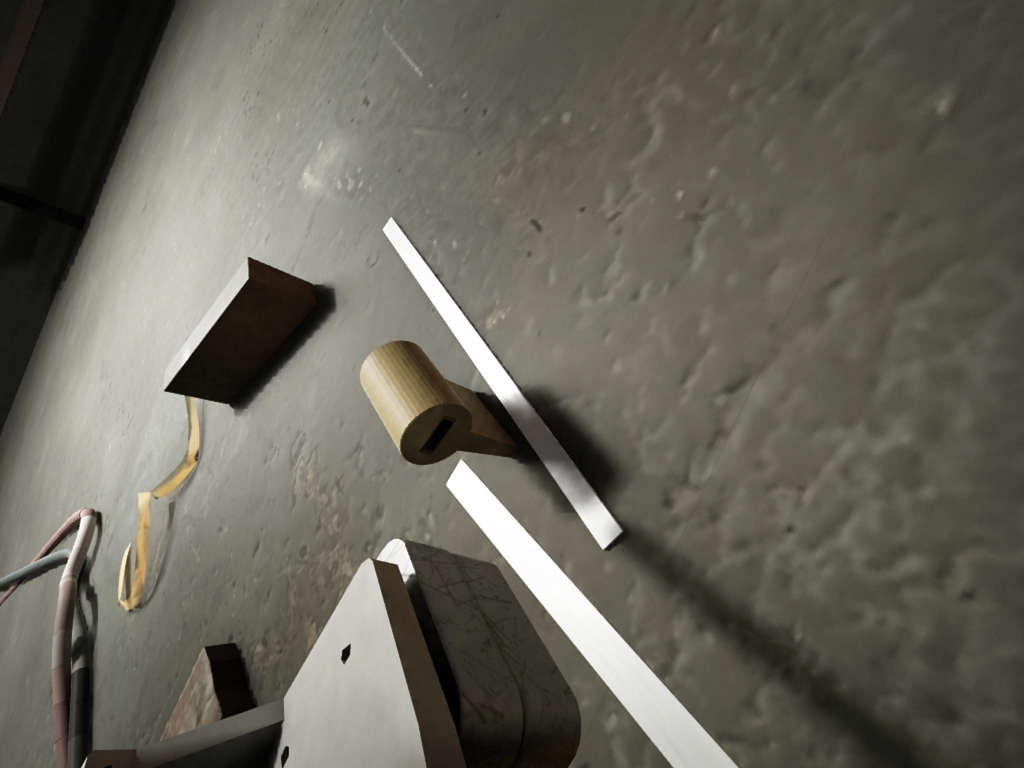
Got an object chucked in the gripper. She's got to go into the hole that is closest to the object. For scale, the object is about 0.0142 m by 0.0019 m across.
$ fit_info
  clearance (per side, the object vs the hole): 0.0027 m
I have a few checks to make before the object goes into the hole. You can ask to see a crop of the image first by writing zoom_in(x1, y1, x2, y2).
zoom_in(340, 340, 540, 540)
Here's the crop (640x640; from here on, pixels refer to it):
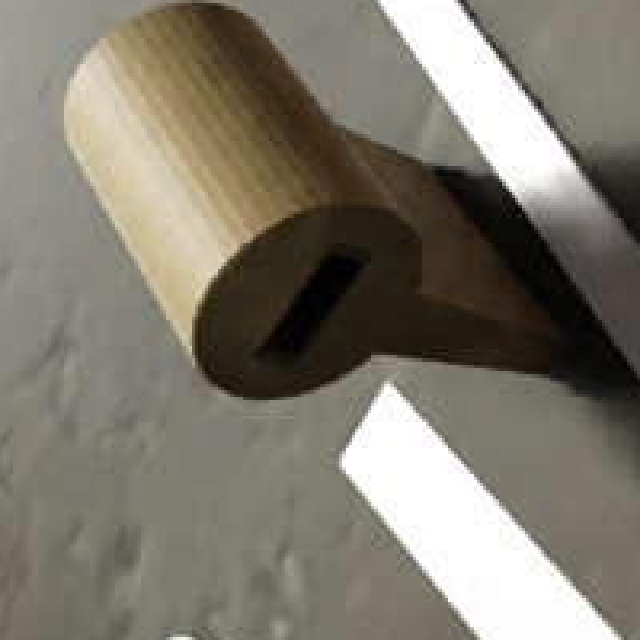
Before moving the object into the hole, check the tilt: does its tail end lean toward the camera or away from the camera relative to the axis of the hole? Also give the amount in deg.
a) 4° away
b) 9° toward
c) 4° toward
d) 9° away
b
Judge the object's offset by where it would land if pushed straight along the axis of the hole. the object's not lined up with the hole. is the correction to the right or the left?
to the right
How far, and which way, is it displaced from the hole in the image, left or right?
3 mm left
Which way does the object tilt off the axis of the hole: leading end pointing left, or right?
left
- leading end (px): (368, 424)
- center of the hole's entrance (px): (313, 305)
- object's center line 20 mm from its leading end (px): (437, 505)
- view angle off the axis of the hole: 50°
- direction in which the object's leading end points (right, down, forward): [-0.55, -0.42, 0.73]
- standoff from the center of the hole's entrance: 25 mm
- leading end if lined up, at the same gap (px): (385, 413)
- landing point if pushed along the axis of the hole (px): (297, 316)
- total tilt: 10°
